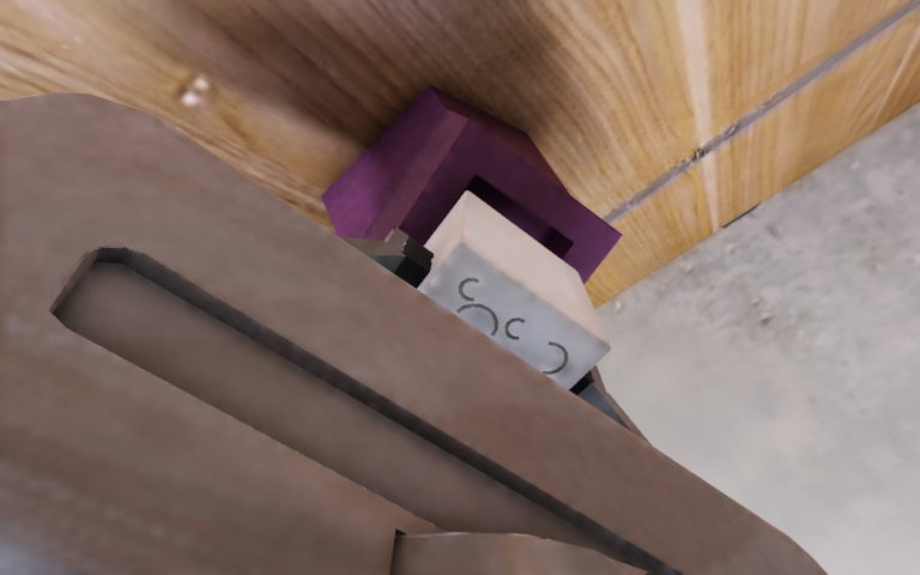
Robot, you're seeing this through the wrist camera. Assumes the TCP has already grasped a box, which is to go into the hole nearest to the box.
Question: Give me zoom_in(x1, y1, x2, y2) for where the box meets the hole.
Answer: zoom_in(290, 50, 680, 440)
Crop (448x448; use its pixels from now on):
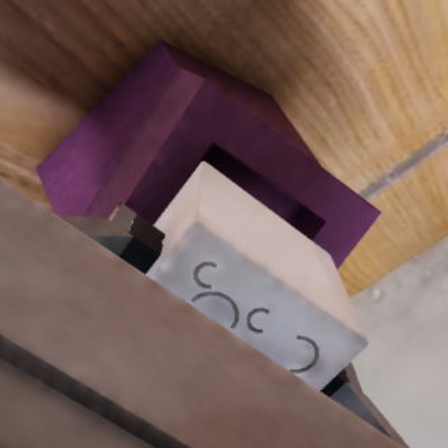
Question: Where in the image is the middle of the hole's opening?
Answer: (227,247)
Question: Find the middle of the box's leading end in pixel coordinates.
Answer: (219,268)
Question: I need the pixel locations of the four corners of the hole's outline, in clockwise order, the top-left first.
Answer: (212,141), (326,221), (240,336), (122,276)
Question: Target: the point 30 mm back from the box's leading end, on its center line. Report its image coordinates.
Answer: (218,312)
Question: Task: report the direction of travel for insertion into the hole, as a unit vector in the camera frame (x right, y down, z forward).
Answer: [-0.26, -0.42, 0.87]
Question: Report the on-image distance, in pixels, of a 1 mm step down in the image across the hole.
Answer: 2.5
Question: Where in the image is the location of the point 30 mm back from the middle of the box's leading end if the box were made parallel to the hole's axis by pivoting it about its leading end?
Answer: (250,311)
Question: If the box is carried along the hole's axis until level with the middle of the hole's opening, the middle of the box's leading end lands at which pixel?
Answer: (205,249)
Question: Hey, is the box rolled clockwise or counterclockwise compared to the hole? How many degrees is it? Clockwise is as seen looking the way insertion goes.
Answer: Clockwise, 1°
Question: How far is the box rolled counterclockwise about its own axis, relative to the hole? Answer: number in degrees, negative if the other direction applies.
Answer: -1
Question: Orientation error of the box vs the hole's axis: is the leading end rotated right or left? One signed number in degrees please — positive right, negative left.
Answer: +17
